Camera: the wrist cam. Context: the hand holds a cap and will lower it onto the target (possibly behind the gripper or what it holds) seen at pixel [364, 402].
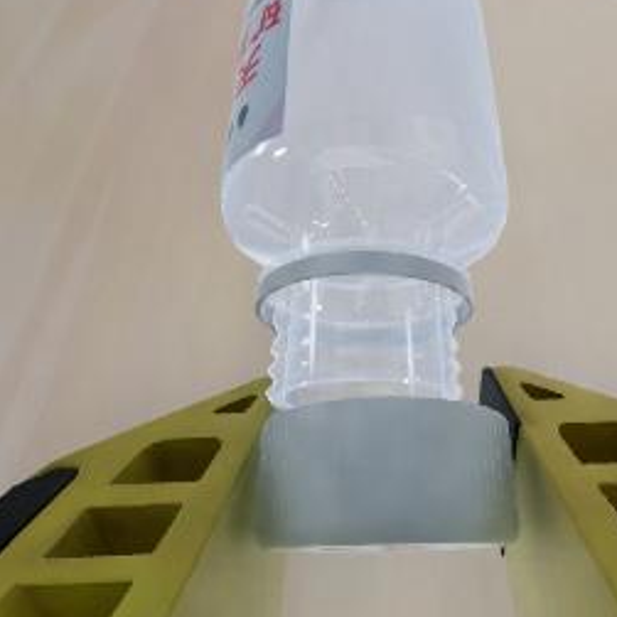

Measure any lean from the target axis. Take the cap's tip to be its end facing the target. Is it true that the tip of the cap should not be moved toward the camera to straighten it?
No
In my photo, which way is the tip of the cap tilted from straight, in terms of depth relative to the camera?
Away from the camera
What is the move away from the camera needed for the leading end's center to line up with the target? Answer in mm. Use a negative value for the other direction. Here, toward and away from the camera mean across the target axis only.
-1
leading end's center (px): (385, 428)
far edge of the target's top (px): (366, 419)
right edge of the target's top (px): (462, 401)
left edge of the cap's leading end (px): (264, 430)
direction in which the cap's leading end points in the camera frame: [-0.02, -0.83, 0.56]
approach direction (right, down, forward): [-0.02, -0.86, 0.51]
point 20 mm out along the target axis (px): (364, 566)
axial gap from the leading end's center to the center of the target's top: 4 mm
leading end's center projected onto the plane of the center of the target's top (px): (385, 403)
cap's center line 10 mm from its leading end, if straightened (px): (386, 507)
